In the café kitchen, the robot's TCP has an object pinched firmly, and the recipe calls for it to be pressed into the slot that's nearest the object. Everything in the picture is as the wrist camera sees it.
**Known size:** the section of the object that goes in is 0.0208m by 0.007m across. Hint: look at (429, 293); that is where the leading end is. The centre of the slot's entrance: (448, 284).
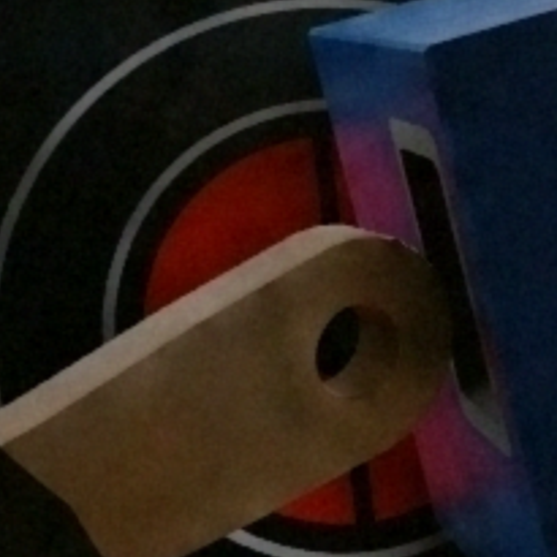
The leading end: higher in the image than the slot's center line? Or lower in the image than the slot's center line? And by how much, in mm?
Lower, 0.3 mm
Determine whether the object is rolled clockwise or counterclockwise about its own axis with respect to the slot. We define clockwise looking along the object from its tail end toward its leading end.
Clockwise
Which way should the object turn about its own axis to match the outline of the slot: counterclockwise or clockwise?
Counterclockwise
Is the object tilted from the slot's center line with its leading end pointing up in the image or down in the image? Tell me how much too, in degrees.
Up, 9.5°
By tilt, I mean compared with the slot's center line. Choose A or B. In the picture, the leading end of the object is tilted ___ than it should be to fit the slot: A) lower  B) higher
B
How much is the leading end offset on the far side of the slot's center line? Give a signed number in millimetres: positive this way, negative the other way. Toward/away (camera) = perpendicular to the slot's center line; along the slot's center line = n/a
-2.6
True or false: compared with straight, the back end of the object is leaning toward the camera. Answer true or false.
true
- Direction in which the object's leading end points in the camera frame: [0.78, -0.40, 0.48]
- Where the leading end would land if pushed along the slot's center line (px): (456, 285)
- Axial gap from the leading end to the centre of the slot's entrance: 2.7 mm
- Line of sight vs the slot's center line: 76.5°
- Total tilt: 18.8°
